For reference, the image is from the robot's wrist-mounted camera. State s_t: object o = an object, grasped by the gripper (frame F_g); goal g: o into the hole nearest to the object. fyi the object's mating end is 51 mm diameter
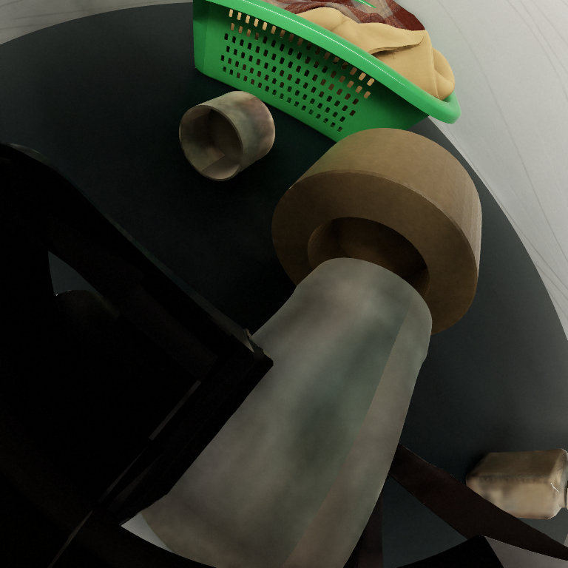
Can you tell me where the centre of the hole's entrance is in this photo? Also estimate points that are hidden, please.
(365, 272)

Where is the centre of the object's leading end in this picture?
(369, 307)

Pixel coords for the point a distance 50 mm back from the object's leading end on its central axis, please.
(291, 436)

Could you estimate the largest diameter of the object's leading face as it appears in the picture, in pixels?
132 px

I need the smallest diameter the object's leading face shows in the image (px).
71 px

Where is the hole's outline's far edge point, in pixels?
(351, 305)

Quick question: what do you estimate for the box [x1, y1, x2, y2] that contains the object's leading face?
[311, 257, 432, 346]

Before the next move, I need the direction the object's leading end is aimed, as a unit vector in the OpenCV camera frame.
[0.55, -0.71, 0.44]

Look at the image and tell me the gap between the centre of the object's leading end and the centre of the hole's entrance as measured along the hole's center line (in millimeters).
19 mm

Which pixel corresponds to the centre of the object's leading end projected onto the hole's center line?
(347, 307)

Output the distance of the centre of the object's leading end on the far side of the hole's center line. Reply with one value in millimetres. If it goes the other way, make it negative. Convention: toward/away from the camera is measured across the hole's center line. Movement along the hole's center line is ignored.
-6

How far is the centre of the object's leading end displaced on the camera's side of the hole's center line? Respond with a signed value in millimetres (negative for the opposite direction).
6

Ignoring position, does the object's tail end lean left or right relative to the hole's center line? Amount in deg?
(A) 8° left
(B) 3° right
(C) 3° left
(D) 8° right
C

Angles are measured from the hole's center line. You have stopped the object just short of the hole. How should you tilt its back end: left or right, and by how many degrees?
Right, 3°

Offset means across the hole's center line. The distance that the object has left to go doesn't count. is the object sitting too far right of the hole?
yes

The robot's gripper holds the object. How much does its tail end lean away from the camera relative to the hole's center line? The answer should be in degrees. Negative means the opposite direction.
4
